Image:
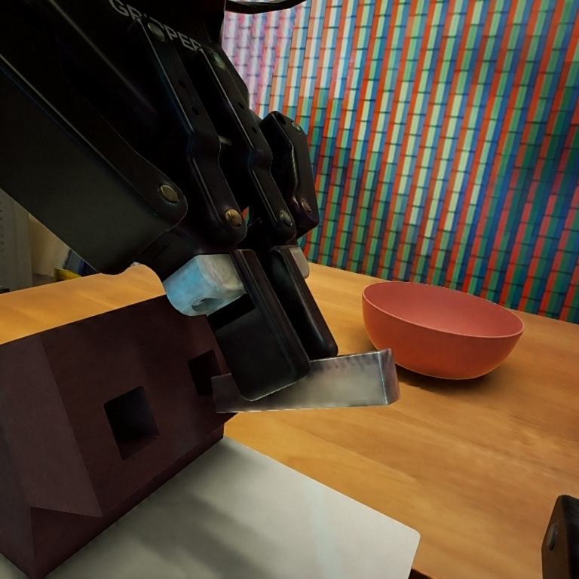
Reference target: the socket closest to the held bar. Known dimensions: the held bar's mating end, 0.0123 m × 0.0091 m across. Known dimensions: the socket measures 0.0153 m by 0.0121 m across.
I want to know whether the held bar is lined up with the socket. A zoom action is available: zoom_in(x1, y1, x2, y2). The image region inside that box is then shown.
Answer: zoom_in(170, 280, 360, 470)
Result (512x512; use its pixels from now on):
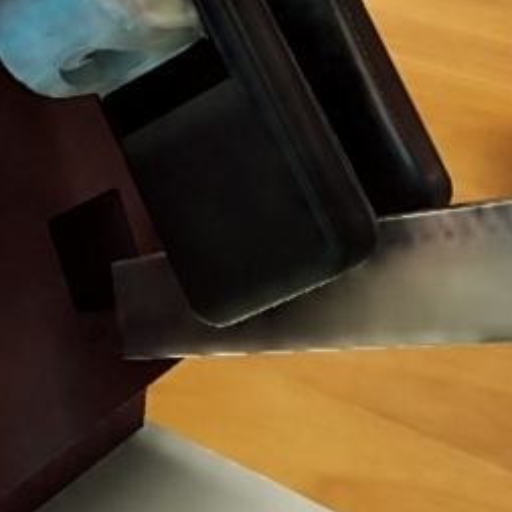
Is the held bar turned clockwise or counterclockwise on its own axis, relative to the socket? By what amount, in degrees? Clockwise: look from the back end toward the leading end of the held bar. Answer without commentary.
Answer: Clockwise, 13.9 degrees
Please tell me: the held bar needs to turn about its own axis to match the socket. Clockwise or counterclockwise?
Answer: Counterclockwise
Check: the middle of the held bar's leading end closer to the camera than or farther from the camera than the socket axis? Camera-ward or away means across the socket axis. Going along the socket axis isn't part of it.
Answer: Farther
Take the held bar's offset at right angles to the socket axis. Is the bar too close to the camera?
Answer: No.
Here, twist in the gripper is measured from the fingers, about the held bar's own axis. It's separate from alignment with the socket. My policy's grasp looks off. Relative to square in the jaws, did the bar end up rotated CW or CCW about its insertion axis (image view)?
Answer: CW
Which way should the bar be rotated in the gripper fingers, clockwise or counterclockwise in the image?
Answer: Counterclockwise
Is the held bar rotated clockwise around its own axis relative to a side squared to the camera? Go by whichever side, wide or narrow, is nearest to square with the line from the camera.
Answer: No
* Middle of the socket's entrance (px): (103, 263)
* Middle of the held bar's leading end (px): (140, 304)
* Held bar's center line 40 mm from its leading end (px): (431, 275)
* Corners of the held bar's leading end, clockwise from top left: (106, 262), (159, 251), (173, 344), (120, 362)
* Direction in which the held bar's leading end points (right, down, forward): [-0.81, 0.21, 0.55]
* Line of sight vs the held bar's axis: 45.7 degrees
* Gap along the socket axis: 1.4 mm
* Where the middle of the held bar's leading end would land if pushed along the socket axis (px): (132, 305)
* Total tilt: 0.1 degrees
